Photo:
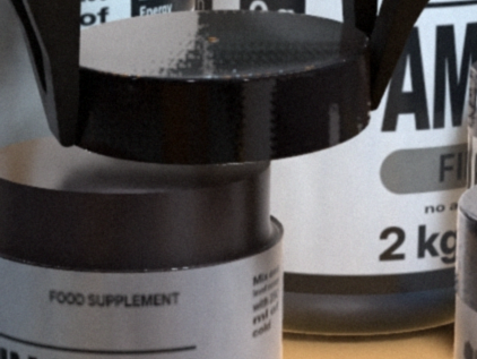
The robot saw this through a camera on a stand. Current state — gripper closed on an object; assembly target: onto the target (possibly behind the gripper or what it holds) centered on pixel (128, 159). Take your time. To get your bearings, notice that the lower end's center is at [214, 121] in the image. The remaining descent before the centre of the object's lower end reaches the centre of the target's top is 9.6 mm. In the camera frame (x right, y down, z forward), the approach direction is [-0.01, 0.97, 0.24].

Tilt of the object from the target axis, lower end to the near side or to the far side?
Far side

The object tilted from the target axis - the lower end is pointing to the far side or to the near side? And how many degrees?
4° to the far side

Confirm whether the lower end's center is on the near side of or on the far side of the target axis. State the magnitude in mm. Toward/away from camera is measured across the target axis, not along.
10.1 mm to the far side

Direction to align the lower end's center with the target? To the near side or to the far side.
Near side

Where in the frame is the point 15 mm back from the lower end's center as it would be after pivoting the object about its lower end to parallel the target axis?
[215, 71]

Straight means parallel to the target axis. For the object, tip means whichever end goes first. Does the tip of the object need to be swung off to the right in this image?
No.

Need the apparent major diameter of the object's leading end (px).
311

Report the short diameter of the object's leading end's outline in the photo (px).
82

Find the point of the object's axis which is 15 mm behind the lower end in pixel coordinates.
[213, 71]
